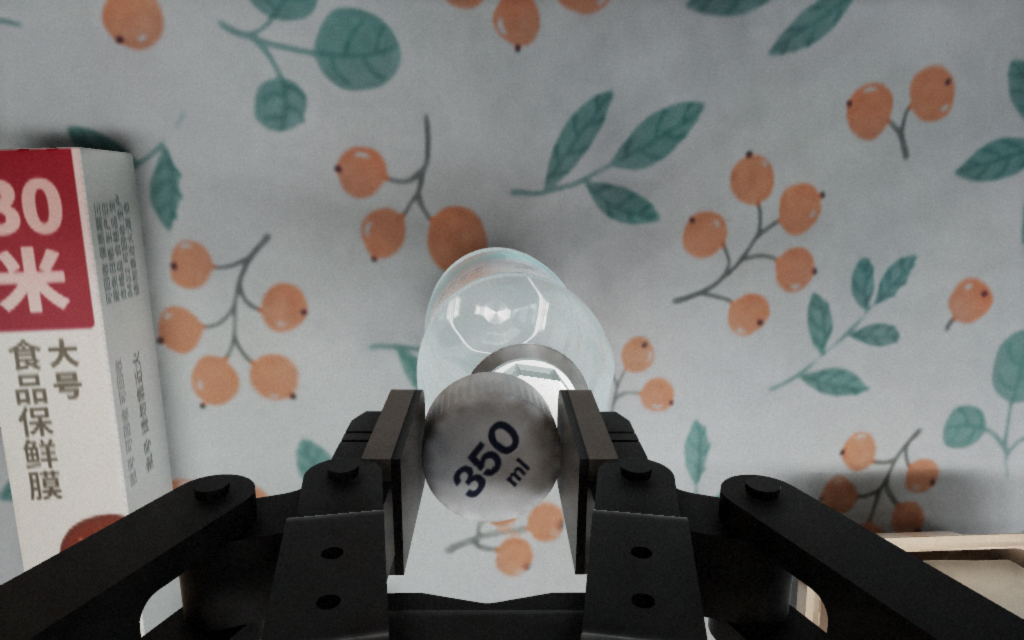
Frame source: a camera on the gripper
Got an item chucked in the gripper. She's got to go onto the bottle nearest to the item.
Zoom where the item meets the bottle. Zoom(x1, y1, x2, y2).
zoom(360, 220, 730, 590)
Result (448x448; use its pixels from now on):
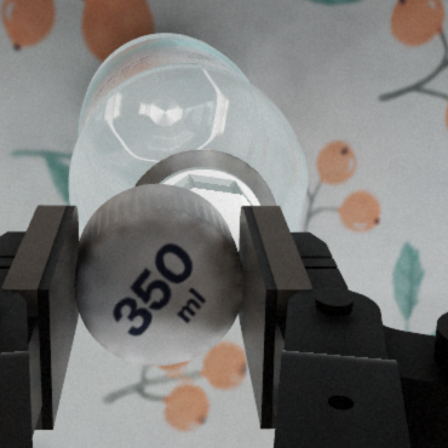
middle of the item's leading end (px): (156, 258)
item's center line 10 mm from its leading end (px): (159, 281)
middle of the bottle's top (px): (207, 248)
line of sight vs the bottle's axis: 19°
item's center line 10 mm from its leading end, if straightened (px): (158, 277)

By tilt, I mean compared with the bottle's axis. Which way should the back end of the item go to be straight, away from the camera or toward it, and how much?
Toward the camera, 4 degrees.
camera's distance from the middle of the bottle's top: 16.8 cm

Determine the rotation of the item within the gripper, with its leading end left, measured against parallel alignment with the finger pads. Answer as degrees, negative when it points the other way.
+4
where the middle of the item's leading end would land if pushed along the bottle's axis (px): (155, 255)
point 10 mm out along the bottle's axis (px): (213, 266)
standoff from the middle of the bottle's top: 0.2 cm
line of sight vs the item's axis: 24°
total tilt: 4°
